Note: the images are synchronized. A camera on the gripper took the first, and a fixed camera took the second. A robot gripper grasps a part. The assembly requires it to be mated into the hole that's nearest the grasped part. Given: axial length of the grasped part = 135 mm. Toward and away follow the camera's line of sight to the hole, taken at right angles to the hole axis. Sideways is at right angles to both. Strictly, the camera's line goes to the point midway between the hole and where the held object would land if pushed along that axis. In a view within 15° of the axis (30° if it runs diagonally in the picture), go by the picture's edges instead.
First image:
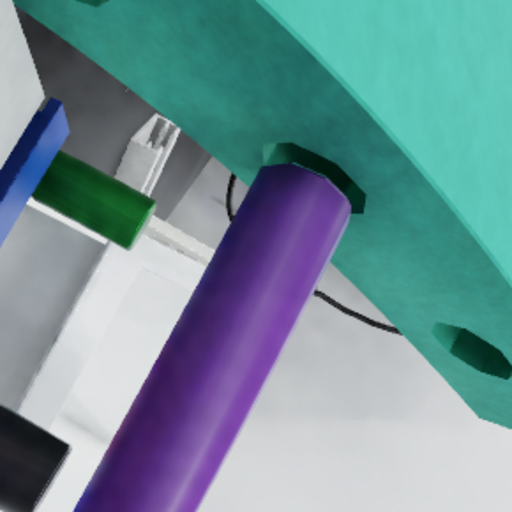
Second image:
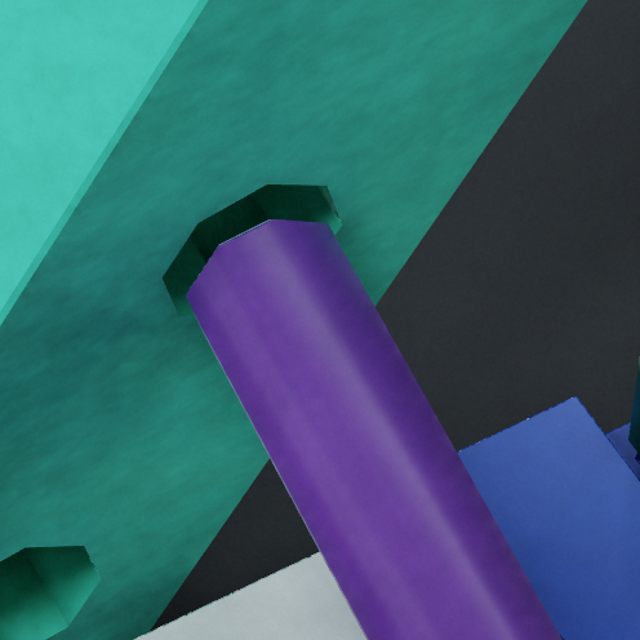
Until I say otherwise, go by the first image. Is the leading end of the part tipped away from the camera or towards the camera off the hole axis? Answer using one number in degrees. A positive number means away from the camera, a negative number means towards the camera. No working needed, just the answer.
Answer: 3
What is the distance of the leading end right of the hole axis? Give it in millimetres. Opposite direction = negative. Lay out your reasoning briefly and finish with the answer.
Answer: Leading end at (308, 188), hole at (313, 178)
Gap along the axis ≈ 2.4 mm
Pushed straight in, it lands at (314, 178)
Its miss has a component of 0.7 px right
Scale that way ≈ 5.41 px/mm
Offset = 0.7 / 5.41 = 0.1 mm
So: 0.1
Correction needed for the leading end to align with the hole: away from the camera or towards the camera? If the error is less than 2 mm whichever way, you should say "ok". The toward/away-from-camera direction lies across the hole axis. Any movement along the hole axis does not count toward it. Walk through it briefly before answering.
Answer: The first image: leading end at (308, 188), hole at (313, 178)
The second image: leading end at (259, 267), hole at (252, 251)
Let g be the gap along the axis, d the offset away from the first image's camera, and s the offset to the right in the first image
s ≈ 0.1 mm
In the first image it looks 2.1 mm out along the axis: 0.92 g + 0.4 d = 2.1
In the second image it looks -0.3 mm across the axis (right is positive): 0.96 d + 0.29 s = -0.3
Solving: g = 2.4 mm, d = -0.3 mm
So: ok
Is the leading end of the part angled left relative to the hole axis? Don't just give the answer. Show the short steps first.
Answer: Leading end at (308, 188)
50 mm back along its center line: (187, 418)
If it were straight, that would be at (177, 414)
The difference has a component of 10.5 px right
At about 5.68 px/mm, that's 10.5 / 5.68 = 1.8 mm
Its rear end leans asin(1.8 / 50) = 2° that way, so its leading end points left
So: Yes
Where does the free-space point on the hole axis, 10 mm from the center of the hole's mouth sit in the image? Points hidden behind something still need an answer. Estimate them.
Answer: (289, 220)
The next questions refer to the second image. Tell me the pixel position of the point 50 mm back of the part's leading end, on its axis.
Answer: (441, 600)
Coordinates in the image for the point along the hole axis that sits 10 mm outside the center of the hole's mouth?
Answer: (292, 314)
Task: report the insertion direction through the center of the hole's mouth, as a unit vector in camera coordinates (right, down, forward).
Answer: [-0.42, -0.71, 0.57]
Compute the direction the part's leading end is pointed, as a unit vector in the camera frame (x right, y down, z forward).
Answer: [-0.36, -0.70, 0.61]
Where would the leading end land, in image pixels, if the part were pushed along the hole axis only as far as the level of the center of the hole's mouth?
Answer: (249, 251)
